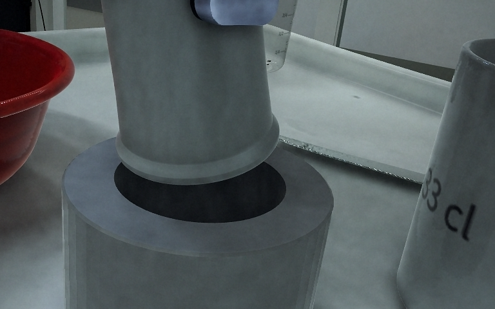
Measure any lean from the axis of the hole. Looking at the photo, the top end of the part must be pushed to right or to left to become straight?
right

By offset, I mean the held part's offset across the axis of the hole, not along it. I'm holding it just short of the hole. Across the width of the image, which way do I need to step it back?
To the right.

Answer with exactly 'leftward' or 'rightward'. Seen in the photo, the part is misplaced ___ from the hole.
leftward

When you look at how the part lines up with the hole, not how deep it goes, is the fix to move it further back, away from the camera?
No

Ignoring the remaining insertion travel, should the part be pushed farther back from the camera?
No.

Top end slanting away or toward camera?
toward
